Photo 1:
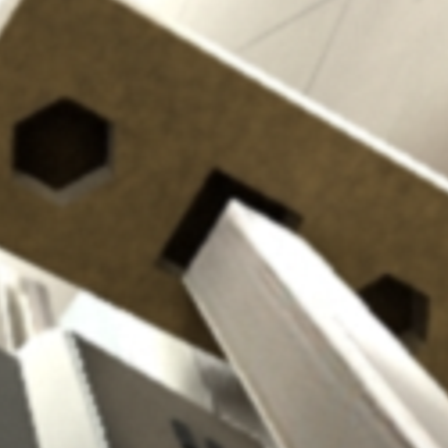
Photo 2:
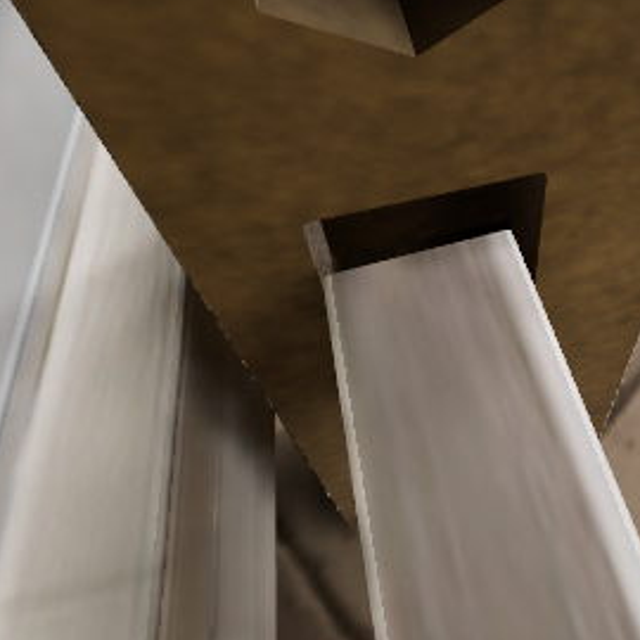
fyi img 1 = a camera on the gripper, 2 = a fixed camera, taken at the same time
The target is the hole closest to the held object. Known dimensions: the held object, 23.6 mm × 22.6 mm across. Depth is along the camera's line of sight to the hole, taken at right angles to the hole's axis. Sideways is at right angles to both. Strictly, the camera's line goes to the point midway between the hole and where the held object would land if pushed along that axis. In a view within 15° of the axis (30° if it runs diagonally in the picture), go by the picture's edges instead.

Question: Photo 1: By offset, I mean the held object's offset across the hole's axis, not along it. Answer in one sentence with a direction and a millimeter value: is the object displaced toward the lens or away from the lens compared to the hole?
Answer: It is displaced 6 mm away from the lens.

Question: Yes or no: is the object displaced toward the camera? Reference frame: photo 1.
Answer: No

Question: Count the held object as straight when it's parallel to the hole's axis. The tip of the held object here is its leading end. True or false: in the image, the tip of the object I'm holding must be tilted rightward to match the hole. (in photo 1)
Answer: True
